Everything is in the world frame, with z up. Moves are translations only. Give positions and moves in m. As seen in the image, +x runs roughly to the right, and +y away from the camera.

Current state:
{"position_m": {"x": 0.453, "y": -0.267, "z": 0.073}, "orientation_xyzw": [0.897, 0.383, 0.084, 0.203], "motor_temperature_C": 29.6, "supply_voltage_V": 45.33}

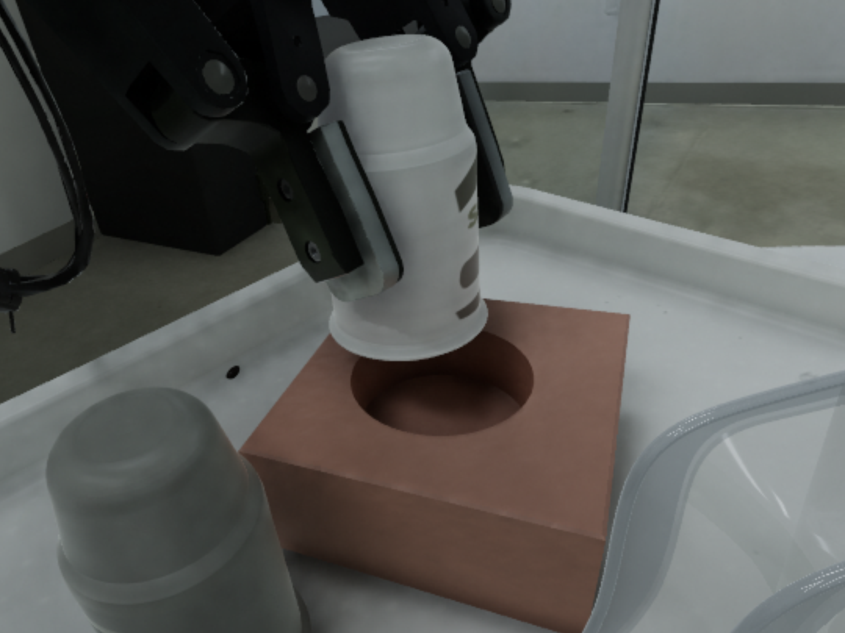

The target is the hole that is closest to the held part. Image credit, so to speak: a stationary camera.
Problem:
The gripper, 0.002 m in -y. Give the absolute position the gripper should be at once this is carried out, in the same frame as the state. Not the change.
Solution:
{"x": 0.453, "y": -0.269, "z": 0.073}
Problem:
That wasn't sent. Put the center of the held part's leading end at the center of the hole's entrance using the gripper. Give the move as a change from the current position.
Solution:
{"x": 0.007, "y": -0.015, "z": -0.009}
